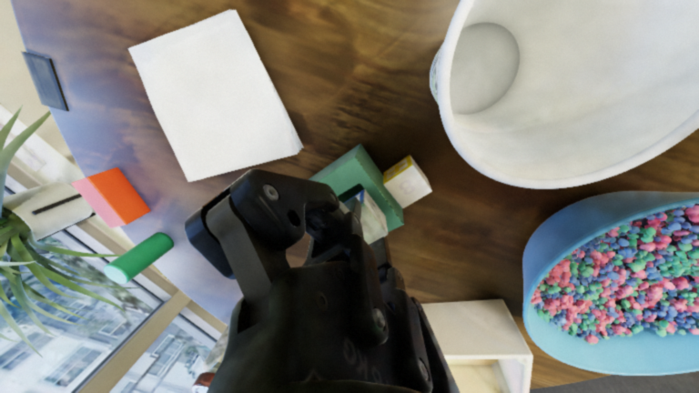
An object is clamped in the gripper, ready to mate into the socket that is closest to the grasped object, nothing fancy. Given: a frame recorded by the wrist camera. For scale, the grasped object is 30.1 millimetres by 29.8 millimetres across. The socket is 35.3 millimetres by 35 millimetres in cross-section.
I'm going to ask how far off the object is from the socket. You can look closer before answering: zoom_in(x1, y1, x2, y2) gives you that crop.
zoom_in(300, 140, 420, 260)
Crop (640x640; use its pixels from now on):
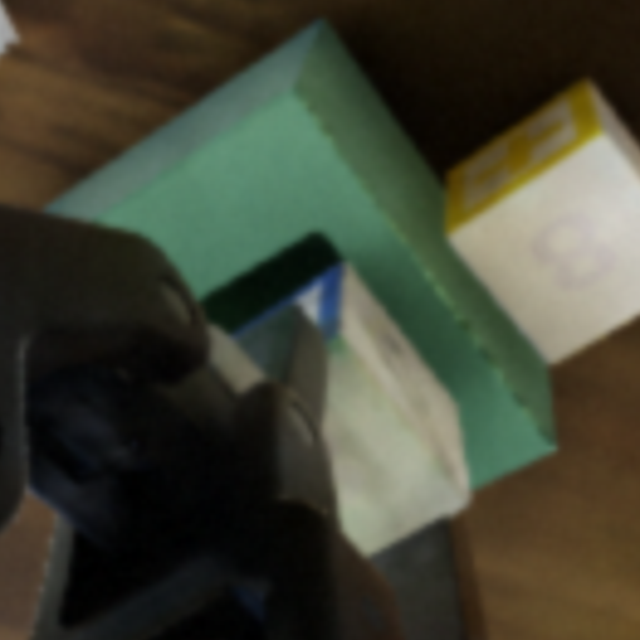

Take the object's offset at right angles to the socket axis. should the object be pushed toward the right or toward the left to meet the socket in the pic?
toward the left

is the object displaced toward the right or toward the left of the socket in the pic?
toward the right

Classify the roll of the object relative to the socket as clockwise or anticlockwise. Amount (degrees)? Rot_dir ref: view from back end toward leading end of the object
2° anticlockwise

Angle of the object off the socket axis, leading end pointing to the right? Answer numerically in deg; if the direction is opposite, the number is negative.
-2

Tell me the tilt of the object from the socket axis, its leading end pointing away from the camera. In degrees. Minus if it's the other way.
8
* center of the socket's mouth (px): (293, 366)
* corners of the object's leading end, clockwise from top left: (190, 361), (345, 256), (458, 404), (304, 500)
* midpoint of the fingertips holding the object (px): (321, 452)
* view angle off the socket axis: 31°
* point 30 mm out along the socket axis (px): (265, 475)
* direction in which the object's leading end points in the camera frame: [0.09, -0.34, 0.94]
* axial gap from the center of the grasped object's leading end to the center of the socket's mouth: 3.2 mm
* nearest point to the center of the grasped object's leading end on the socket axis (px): (290, 376)
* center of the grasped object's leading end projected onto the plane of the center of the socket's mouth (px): (326, 372)
